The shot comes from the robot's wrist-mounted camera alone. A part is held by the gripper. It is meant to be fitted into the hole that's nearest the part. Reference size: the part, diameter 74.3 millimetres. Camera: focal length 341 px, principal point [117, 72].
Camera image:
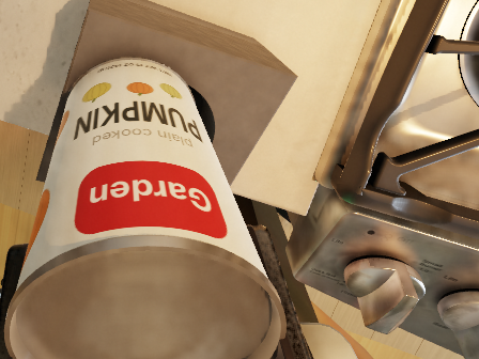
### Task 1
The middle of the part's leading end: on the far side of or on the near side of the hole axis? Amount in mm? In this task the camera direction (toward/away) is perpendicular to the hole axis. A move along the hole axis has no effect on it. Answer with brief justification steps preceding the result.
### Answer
Leading end at [129, 116], hole at [151, 133]
Gap along the axis ≈ 2.9 mm
Pushed straight in, it lands at [129, 114]
Its miss has a component of 22.1 px to the near side
Scale that way ≈ 1.44 px/mm
Offset = 22.1 / 1.44 = 15.3 mm
=> Near side, 15.3 mm
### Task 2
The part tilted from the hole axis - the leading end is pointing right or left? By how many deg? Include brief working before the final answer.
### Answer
Leading end at [129, 116]
50 mm back along its center line: [133, 178]
If it were straight, that would be at [134, 178]
The difference has a component of 0.4 px left
At about 2.31 px/mm, that's 0.4 / 2.31 = 0.2 mm
Its back end leans asin(0.2 / 50) = 0° that way
=> 0°
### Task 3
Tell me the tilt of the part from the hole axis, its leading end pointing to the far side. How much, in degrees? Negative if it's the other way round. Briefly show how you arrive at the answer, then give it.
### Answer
Leading end at [129, 116]
50 mm back along its center line: [133, 178]
If it were straight, that would be at [134, 178]
The difference has a component of 0.7 px to the near side
At about 1.79 px/mm, that's 0.7 / 1.79 = 0.4 mm
Its back end leans asin(0.4 / 50) = 0° that way
=> 0
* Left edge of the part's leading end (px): [65, 124]
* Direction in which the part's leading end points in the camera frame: [0.00, -0.42, 0.91]
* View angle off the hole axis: 36°
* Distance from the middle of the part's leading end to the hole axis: 19.0 mm
